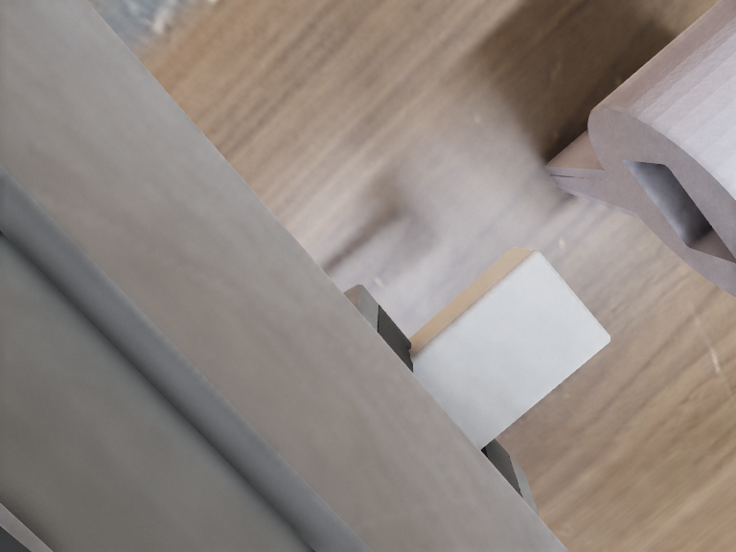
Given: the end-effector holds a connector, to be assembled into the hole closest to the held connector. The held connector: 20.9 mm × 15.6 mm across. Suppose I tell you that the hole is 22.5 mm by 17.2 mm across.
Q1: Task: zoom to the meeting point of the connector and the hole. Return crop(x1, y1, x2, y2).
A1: crop(286, 40, 736, 490)
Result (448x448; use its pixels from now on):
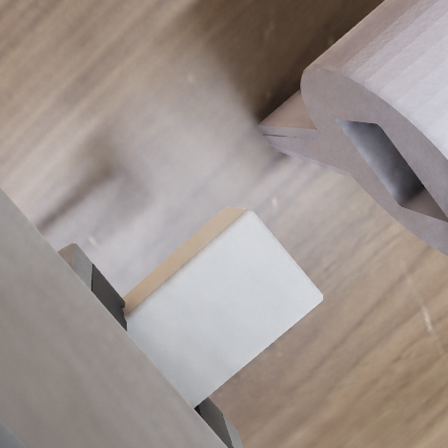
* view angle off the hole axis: 73°
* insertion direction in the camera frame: [0.76, -0.65, -0.09]
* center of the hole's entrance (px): (390, 168)
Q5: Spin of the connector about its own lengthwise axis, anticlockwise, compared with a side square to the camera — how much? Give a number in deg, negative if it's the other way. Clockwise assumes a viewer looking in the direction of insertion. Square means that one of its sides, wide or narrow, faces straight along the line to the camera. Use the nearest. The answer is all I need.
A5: -17
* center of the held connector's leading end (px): (274, 248)
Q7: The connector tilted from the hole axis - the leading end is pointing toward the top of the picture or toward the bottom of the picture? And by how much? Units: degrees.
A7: 1° up
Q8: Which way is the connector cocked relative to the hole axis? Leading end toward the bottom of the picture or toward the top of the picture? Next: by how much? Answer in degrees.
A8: 1° up
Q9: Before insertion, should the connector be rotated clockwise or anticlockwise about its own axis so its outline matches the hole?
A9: clockwise
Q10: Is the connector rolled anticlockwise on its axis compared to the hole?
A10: yes
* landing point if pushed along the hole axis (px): (384, 157)
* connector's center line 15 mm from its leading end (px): (212, 302)
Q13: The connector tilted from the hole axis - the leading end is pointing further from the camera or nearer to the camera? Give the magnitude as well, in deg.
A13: 4° further
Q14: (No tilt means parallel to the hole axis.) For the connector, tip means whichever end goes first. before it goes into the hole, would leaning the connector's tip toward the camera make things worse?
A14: no
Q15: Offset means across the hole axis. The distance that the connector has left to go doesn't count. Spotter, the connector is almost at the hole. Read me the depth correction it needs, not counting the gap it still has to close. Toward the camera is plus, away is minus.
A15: -2.3 mm
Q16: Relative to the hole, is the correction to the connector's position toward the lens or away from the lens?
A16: Away from the lens
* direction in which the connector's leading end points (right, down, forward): [0.75, -0.66, -0.02]
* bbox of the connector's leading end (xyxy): [227, 203, 327, 298]
